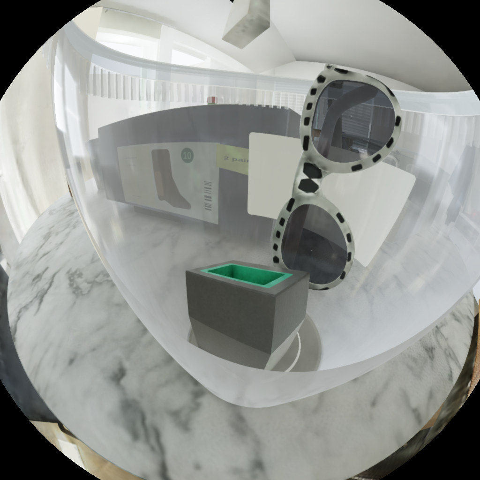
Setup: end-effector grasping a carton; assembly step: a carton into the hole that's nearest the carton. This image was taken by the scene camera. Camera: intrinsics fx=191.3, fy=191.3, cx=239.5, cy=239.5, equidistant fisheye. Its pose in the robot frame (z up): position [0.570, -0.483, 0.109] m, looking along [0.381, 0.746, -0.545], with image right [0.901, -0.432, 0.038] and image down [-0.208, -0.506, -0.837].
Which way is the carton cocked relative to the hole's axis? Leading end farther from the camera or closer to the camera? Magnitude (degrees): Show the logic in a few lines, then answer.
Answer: Leading end at [244, 32]
10 mm back along its center line: [245, 25]
If it were straight, that would be at [244, 25]
The difference has a component of 0.2 px farther from the camera
At about 1.17 px/mm, that's 0.2 / 1.17 = 0.2 mm
Its back end leans asin(0.2 / 10) = 1° that way, so its leading end points closer to the camera
Answer: closer, 1°
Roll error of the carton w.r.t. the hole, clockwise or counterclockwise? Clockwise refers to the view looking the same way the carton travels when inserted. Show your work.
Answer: Across its leading end, its midline runs from [233, 26] to [255, 38]
Matched to the hole, that would run from [235, 24] to [252, 40]
So it's rolled about 16° clockwise
Answer: clockwise
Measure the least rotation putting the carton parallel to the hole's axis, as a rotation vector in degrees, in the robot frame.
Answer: [-1, -4, 2]
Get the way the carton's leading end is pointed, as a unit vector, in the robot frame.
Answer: [-0.25, -0.41, -0.88]
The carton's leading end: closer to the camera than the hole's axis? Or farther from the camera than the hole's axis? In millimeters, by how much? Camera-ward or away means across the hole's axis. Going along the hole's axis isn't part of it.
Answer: closer, 0.5 mm
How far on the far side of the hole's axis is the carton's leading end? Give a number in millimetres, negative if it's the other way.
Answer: -0.5
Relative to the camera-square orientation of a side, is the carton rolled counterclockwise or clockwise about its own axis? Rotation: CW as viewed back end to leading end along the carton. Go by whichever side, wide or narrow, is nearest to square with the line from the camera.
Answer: counterclockwise
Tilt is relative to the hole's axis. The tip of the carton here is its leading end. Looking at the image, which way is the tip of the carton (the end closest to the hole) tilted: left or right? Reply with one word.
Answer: left
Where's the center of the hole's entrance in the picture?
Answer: [245, 273]
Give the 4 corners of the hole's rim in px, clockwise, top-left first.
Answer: [206, 271], [232, 264], [285, 274], [264, 285]
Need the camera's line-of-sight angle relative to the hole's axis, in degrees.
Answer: 75°
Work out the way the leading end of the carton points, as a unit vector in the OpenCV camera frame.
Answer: [-0.09, 0.99, 0.08]
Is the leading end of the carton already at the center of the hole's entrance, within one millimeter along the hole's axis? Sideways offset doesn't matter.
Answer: no
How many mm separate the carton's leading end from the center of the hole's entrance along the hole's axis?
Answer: 129.5 mm
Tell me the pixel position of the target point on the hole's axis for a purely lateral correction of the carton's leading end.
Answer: [245, 33]
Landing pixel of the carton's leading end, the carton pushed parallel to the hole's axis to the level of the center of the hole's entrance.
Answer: [244, 273]
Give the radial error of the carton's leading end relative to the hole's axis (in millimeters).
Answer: 0.6 mm
